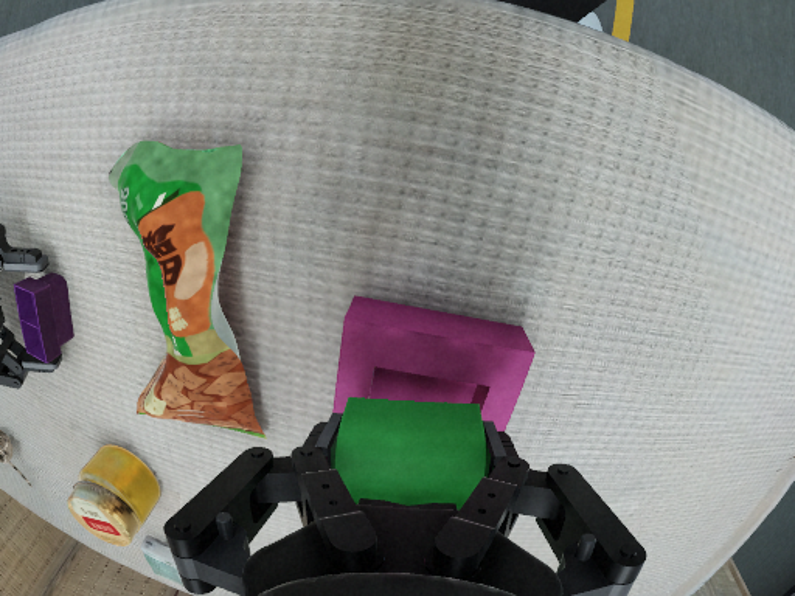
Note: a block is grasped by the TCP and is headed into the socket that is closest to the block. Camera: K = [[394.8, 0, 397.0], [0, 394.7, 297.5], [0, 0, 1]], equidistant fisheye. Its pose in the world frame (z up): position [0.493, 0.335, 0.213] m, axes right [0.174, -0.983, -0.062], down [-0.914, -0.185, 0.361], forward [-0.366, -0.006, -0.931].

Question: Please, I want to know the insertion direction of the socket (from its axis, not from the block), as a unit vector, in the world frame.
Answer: [0.00, 0.00, -1.00]

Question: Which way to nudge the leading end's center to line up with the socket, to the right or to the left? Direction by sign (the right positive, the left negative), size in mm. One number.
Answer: 5.1

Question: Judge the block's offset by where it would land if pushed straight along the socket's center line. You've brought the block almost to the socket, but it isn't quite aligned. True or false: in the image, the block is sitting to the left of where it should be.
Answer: True

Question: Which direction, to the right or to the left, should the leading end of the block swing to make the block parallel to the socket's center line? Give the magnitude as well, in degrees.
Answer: 0°

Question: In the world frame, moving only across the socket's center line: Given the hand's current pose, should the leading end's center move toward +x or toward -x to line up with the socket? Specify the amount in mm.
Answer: 3.7 mm -x

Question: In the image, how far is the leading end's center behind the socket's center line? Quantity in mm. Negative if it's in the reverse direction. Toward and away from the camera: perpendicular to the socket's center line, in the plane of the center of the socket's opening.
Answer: -4.6

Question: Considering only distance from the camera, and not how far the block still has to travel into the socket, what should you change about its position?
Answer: Move it farther from the camera

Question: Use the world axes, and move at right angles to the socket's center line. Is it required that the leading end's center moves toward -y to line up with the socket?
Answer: yes

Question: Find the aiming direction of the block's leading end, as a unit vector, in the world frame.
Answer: [-0.04, -0.01, -1.00]

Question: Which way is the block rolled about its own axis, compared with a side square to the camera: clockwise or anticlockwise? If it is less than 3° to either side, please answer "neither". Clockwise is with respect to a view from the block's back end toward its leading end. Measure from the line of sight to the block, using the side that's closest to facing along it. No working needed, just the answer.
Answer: neither

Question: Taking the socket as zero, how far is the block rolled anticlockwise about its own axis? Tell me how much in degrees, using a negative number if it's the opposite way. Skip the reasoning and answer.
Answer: 8

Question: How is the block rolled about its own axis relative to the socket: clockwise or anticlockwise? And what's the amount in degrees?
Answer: 8° anticlockwise

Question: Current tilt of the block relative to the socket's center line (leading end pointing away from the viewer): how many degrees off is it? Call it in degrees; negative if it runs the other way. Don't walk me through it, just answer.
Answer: 2

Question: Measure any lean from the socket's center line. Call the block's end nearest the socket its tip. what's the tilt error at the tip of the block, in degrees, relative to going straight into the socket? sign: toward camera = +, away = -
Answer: -2°

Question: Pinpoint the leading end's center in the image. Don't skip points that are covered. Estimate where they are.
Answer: (410, 450)

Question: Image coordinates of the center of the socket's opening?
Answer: (420, 422)

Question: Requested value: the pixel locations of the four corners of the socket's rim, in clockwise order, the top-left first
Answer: (374, 366), (490, 386), (460, 467), (359, 451)

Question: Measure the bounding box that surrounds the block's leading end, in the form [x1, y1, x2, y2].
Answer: [348, 396, 479, 492]

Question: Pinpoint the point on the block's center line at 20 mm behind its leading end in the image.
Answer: (409, 477)

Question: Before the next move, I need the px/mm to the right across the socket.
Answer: 1.7

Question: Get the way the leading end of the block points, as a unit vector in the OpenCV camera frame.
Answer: [0.06, -0.33, 0.94]

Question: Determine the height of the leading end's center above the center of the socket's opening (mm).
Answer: 29.3

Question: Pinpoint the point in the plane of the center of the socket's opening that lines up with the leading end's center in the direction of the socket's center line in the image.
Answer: (412, 416)

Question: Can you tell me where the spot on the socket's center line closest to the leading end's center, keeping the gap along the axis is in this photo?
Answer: (420, 457)

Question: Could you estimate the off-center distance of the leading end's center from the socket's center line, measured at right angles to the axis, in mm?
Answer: 6.9
